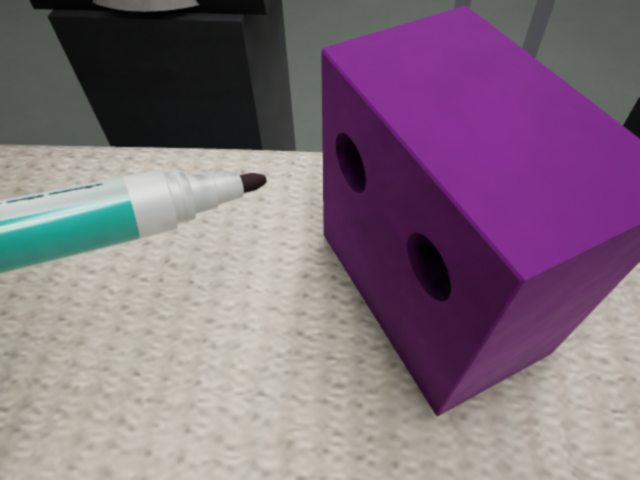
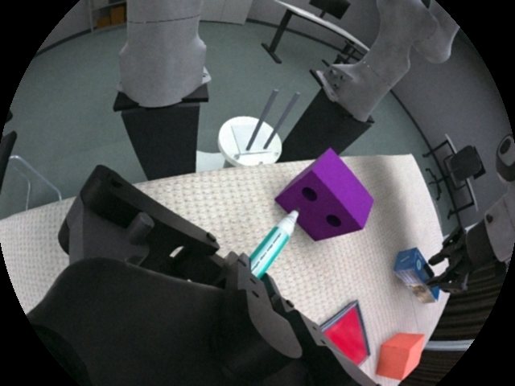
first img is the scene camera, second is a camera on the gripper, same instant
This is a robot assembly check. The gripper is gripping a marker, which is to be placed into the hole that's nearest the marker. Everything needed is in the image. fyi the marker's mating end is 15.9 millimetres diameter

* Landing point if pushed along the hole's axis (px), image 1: (348, 148)
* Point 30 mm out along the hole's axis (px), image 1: (256, 197)
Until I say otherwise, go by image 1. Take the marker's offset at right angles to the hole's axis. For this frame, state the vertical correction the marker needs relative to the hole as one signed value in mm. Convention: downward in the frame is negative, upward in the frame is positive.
-4 mm
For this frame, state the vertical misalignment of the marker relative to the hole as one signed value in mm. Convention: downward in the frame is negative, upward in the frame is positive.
+4 mm
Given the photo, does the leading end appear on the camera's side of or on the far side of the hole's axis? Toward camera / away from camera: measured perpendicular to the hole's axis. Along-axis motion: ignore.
Camera's side
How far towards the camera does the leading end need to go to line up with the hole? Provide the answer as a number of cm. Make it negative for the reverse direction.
-0.3
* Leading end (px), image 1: (265, 178)
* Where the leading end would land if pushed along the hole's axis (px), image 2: (311, 191)
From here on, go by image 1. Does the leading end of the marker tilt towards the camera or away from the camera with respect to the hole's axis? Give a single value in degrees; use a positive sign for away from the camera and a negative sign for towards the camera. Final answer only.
8
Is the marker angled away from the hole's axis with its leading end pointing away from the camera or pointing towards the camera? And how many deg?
8 deg away
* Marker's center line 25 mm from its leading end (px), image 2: (286, 225)
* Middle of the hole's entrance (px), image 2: (309, 194)
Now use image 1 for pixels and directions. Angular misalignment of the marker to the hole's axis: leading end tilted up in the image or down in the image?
Down
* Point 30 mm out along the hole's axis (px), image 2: (294, 213)
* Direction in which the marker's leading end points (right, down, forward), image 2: [0.56, -0.53, 0.64]
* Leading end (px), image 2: (298, 208)
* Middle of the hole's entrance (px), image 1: (350, 163)
